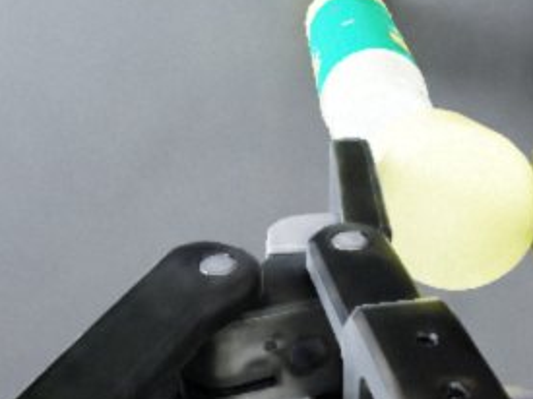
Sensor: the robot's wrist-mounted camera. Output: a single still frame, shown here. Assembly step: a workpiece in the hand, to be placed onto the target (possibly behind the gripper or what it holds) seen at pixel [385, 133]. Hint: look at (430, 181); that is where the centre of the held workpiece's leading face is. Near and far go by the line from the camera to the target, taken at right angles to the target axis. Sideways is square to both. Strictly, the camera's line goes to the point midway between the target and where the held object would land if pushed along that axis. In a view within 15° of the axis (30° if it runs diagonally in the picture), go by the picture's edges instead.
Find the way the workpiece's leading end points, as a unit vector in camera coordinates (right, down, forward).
[-0.02, -0.11, 0.99]

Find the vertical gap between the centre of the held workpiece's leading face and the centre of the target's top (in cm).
3.91

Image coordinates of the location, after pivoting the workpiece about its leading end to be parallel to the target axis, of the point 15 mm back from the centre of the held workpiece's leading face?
(444, 213)

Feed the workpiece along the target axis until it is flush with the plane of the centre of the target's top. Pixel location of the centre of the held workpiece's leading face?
(403, 116)

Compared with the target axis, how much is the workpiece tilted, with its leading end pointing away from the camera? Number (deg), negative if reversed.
14

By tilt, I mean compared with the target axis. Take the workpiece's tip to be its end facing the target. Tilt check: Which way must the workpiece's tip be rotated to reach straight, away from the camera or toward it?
The tip must be rotated 14° toward the camera.

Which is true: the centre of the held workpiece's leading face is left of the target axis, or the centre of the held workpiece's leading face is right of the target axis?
right

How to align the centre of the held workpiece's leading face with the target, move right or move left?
left

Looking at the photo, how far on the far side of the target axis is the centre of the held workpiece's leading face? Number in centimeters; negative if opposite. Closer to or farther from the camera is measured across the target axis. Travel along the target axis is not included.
-0.24
